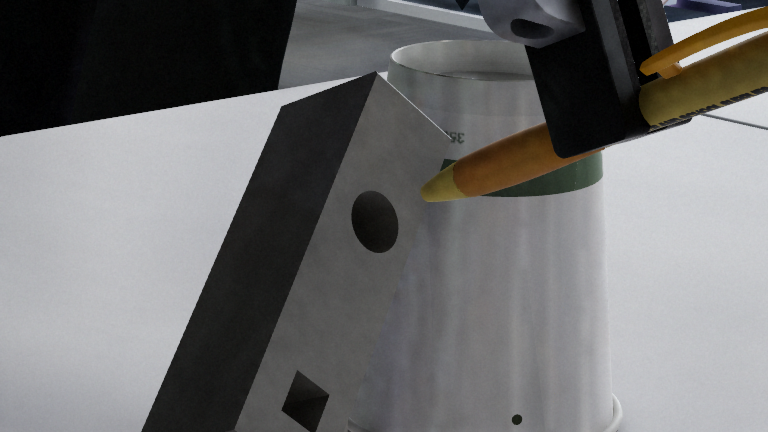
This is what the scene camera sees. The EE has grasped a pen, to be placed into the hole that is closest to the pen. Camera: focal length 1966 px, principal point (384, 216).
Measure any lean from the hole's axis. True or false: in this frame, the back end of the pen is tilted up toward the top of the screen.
True
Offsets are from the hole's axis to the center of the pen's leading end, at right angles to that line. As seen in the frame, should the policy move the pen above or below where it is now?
Below
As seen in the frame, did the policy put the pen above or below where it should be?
Above
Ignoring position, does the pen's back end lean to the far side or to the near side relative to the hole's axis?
near side
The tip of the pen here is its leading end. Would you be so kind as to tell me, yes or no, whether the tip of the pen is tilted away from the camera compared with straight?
Yes
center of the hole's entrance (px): (375, 221)
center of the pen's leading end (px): (427, 193)
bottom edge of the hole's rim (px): (384, 252)
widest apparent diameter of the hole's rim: 64 px
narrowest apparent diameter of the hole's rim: 45 px
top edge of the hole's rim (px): (366, 191)
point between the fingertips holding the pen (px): (623, 139)
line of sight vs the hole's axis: 45°
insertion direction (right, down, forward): [-0.68, 0.20, 0.71]
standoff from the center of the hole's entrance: 19.0 mm
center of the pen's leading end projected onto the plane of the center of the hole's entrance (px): (371, 210)
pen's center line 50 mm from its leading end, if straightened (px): (591, 144)
